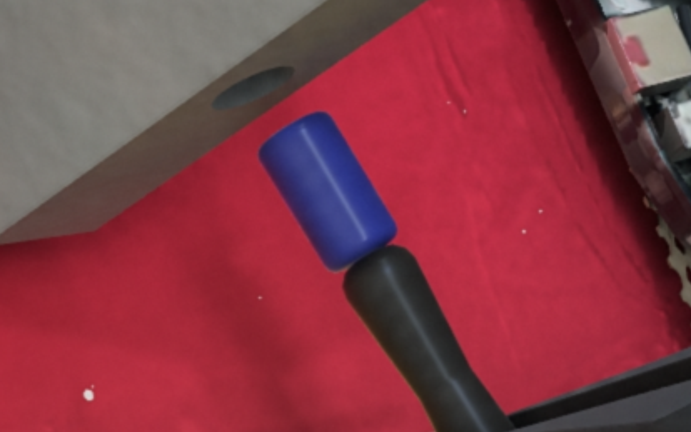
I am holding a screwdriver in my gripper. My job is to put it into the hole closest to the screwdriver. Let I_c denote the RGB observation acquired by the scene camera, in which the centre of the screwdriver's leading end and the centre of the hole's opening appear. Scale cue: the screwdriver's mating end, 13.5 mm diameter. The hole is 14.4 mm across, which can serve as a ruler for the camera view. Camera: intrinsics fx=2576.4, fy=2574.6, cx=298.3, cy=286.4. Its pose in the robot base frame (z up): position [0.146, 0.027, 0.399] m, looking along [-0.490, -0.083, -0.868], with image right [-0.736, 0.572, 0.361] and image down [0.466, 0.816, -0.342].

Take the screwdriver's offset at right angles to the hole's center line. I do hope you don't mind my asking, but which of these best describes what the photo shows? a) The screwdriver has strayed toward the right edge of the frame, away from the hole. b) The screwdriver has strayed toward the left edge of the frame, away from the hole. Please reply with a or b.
a
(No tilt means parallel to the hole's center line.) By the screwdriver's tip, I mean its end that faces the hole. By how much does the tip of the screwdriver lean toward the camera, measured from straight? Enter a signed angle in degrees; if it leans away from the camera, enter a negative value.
6°
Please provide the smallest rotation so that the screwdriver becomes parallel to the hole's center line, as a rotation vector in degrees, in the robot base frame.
[2, 0, -9]
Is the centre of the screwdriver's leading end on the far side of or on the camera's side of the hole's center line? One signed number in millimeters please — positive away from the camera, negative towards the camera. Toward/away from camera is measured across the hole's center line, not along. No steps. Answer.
4.0
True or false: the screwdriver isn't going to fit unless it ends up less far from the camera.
True
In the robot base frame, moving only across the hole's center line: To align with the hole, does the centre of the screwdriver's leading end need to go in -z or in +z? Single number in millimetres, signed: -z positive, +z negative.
-2.3
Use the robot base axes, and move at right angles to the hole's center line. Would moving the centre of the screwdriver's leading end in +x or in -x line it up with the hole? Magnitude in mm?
+x, 4.0 mm
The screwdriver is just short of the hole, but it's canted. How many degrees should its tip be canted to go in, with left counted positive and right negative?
-7°
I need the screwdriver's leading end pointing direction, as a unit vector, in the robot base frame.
[-0.05, -1.00, 0.03]
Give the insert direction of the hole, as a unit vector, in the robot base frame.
[-0.21, -0.98, 0.00]
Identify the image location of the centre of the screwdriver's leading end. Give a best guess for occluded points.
(288, 128)
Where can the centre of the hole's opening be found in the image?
(253, 88)
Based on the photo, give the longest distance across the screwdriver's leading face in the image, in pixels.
83 px
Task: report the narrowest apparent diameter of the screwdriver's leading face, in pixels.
11 px
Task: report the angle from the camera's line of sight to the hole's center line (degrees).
75°
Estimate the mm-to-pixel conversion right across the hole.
6.3
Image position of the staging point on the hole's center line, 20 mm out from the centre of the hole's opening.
(304, 200)
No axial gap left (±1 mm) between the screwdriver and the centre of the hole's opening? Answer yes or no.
no
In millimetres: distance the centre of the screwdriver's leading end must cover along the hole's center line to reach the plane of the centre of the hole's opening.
7.4 mm
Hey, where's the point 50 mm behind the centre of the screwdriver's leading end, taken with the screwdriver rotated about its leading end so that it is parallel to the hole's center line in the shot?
(419, 413)
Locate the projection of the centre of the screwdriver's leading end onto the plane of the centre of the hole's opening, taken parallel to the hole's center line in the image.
(269, 87)
